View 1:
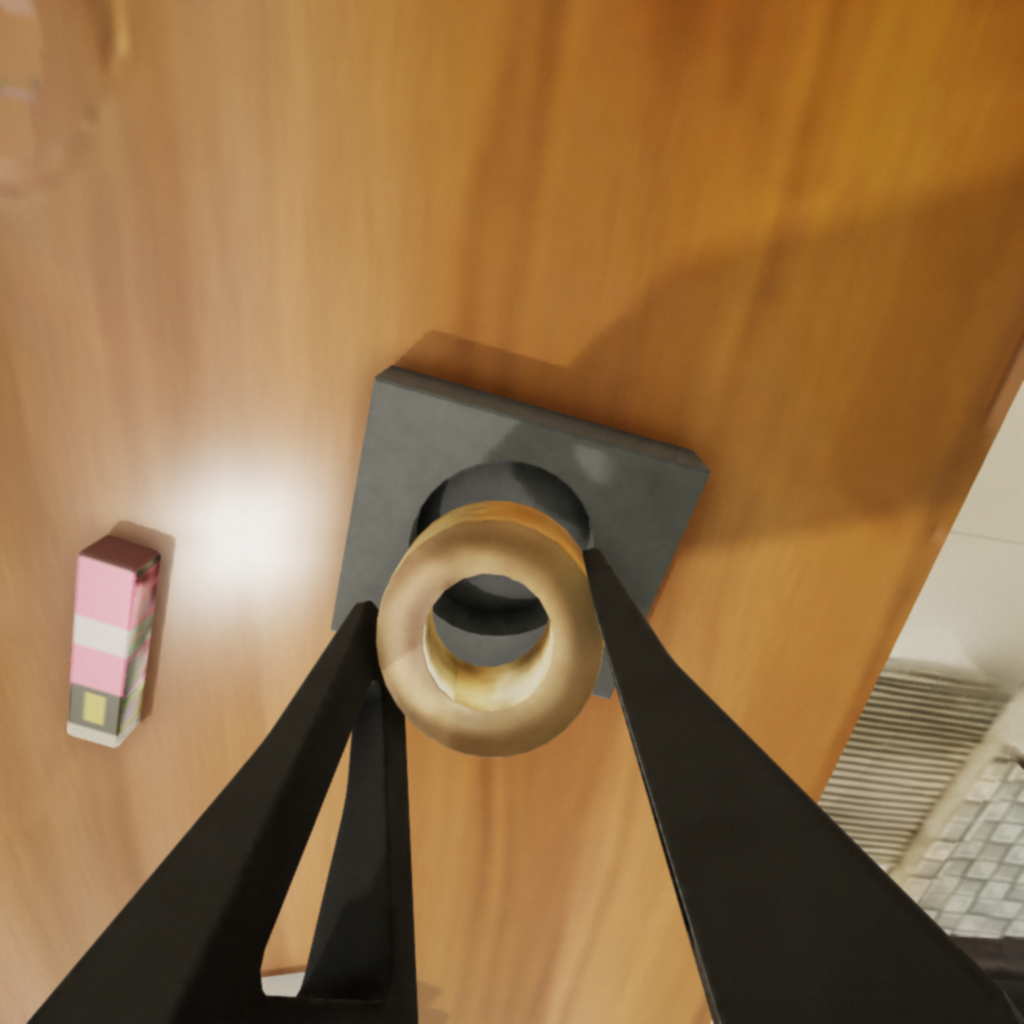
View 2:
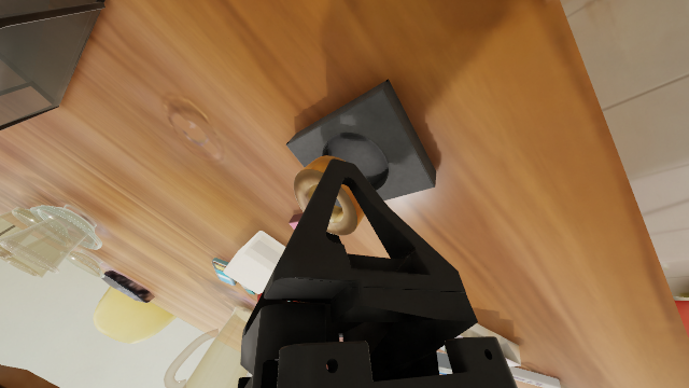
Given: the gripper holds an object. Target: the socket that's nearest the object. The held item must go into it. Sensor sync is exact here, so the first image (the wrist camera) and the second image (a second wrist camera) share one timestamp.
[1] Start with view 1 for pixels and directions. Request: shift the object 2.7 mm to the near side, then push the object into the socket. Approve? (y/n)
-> No. That move goes the wrong way. Swing the object's rear end 3.8° right and 11.4° to the far side, pivoting on its leading end. Move the object 2.7 mm to the far side. Then slide it straight in.
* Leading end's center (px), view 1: (489, 608)
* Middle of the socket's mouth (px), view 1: (499, 554)
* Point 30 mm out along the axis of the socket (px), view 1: (491, 621)
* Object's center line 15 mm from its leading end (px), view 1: (480, 639)
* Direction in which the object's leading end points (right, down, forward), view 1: [0.08, -0.20, 0.98]
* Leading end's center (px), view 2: (337, 190)
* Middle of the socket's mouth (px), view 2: (354, 165)
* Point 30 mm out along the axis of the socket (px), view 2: (340, 193)
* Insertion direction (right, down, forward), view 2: [0.30, -0.65, 0.69]
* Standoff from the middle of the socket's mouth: 29.4 mm
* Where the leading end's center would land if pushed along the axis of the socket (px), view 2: (351, 163)
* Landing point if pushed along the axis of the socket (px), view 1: (498, 545)

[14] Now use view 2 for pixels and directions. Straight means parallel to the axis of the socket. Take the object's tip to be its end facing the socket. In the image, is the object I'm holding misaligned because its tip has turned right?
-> Yes

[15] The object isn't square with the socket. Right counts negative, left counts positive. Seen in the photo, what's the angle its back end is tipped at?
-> 11.9°
